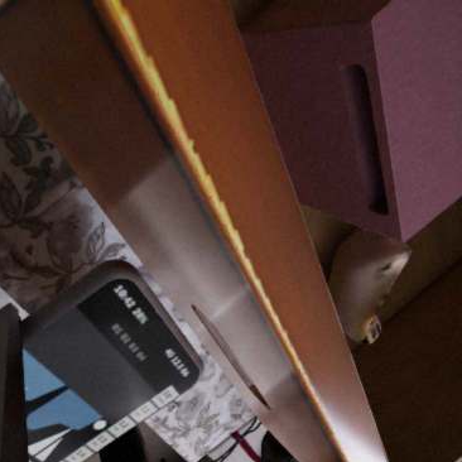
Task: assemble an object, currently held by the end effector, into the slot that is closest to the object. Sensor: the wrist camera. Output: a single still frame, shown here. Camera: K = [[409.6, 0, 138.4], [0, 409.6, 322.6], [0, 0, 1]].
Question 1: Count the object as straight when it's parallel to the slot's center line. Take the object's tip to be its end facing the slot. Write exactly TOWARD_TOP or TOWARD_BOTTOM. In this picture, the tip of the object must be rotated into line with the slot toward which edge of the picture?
TOWARD_TOP

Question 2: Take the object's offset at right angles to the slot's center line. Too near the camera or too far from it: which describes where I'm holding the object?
Too near the camera.

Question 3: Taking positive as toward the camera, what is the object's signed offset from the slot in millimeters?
+20.5 mm

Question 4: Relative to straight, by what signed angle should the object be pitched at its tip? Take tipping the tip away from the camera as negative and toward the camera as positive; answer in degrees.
-3.7°
